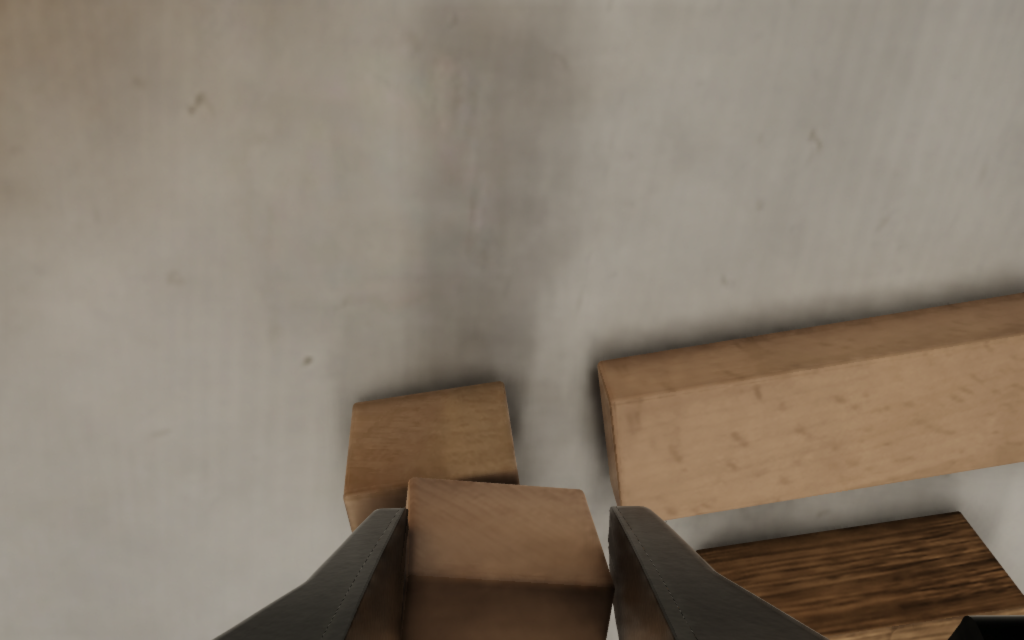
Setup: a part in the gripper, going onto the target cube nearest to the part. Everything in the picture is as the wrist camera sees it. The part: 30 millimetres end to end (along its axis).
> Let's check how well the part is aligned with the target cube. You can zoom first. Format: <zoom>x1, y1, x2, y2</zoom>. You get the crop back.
<zoom>290, 210, 720, 640</zoom>
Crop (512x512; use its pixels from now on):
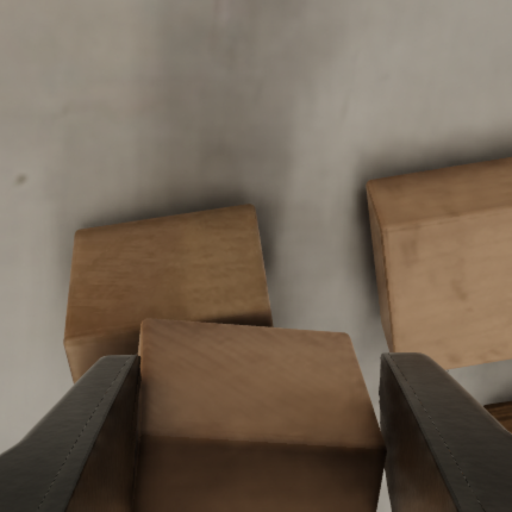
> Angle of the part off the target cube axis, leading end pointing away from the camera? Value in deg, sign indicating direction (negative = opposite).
10
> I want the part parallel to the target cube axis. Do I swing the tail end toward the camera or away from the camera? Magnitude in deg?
away, 10°
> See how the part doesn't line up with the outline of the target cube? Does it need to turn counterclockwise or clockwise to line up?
counterclockwise
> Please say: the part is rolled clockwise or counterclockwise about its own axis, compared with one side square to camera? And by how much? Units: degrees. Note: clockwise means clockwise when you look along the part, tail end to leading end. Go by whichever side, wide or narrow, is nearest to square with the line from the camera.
clockwise, 12°
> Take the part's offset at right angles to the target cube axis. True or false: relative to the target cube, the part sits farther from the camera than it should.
False
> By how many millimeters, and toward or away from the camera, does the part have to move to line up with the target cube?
0.8 mm away from the camera.
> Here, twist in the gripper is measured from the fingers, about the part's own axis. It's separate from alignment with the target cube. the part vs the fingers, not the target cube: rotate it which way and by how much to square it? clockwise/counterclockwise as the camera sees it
counterclockwise, 8°
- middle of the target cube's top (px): (182, 406)
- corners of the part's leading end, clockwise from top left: (141, 315), (350, 330), (321, 508), (122, 497)
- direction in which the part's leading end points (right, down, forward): [-0.09, -0.31, 0.95]
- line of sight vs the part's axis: 32°
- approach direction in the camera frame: [-0.08, -0.46, 0.88]
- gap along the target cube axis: 3.8 mm
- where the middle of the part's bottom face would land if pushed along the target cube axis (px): (233, 398)
